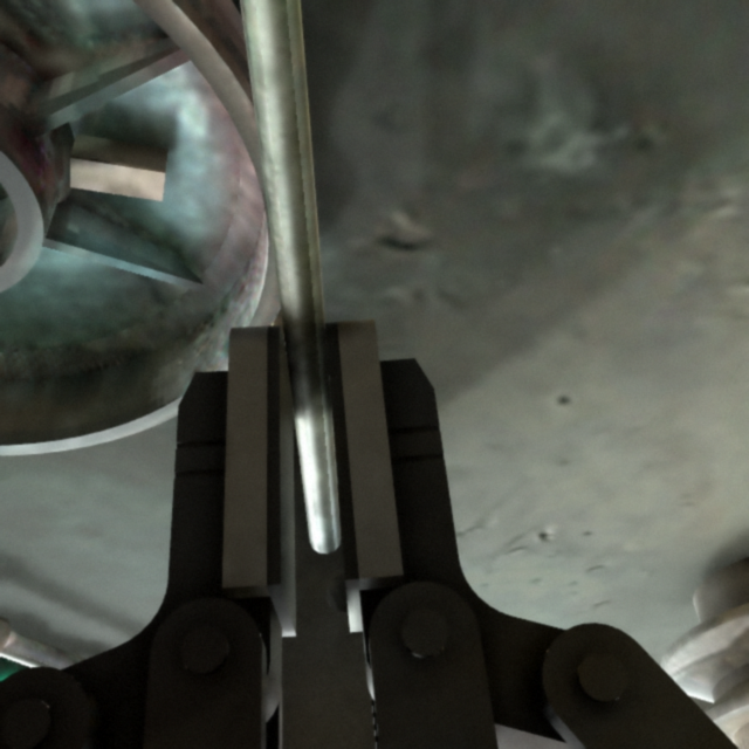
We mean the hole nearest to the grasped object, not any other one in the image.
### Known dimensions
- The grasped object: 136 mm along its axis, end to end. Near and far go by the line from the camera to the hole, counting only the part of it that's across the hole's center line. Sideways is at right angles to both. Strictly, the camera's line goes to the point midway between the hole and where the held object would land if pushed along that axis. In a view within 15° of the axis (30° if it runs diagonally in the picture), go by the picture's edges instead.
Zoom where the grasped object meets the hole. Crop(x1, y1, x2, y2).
crop(190, 430, 440, 680)
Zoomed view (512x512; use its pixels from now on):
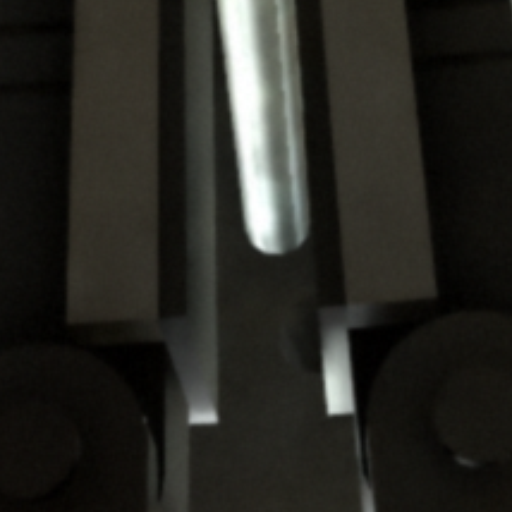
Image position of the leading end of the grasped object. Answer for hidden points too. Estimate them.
(277, 225)
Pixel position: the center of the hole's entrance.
(320, 332)
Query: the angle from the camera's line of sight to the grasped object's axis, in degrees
29 degrees
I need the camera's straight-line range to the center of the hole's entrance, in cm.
18.8 cm
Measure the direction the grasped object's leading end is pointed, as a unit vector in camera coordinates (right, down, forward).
[0.01, 0.64, 0.77]
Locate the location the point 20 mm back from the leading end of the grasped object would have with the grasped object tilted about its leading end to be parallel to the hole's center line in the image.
(228, 114)
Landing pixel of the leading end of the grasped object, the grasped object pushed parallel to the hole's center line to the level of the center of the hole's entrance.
(318, 317)
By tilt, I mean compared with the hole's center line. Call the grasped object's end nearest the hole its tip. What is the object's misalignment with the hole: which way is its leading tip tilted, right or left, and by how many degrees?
Left, 9 degrees
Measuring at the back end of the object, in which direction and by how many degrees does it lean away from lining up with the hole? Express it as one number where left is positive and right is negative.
-9°
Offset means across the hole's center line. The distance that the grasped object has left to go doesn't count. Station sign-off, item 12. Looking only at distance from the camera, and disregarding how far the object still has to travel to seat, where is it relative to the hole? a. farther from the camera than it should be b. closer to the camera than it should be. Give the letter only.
a
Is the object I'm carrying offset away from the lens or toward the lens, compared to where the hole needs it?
It's offset away from the lens.
